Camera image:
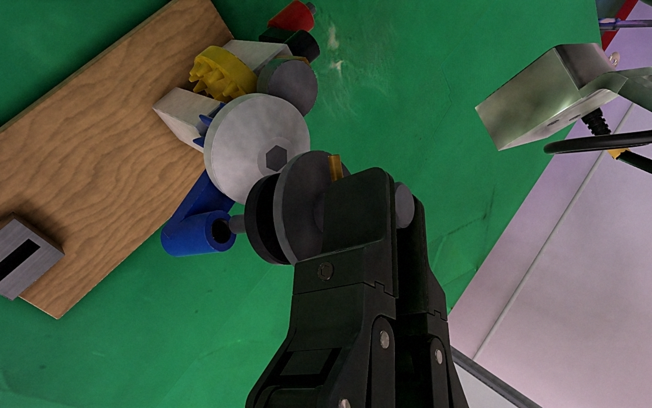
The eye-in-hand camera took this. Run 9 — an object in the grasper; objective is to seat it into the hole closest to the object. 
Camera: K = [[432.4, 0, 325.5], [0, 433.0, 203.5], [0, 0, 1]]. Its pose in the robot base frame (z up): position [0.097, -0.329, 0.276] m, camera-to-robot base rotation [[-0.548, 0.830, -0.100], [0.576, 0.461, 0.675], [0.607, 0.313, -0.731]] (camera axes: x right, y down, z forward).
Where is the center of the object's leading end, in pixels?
(235, 224)
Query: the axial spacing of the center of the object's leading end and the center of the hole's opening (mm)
3.1 mm
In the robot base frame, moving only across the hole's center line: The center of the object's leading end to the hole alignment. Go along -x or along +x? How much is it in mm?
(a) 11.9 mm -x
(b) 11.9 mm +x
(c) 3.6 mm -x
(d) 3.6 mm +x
d
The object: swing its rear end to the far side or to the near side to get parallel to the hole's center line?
far side
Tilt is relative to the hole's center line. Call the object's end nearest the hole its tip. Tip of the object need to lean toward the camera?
Yes
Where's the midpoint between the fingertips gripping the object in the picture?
(375, 190)
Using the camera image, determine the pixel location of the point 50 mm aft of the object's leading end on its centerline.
(329, 213)
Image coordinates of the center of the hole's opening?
(221, 230)
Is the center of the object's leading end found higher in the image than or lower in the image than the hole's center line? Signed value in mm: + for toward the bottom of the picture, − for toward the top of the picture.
-1.7
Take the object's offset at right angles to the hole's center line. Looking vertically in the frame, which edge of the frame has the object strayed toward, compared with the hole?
The top edge
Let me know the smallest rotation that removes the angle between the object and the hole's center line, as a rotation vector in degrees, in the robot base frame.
[-1, -2, -1]
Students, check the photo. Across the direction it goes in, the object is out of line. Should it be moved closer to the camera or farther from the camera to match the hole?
Closer
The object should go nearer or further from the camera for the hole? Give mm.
Nearer, 5.1 mm.
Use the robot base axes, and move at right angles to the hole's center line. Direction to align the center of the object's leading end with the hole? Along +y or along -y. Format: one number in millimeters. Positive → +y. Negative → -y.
-3.5
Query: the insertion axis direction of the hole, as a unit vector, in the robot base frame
[0.47, 0.00, -0.88]
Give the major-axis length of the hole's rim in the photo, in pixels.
22 px
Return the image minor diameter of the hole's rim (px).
17 px
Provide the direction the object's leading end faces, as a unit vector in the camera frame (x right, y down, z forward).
[-0.77, 0.11, 0.62]
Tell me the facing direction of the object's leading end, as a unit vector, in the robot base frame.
[0.45, 0.03, -0.89]
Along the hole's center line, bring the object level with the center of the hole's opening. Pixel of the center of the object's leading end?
(230, 225)
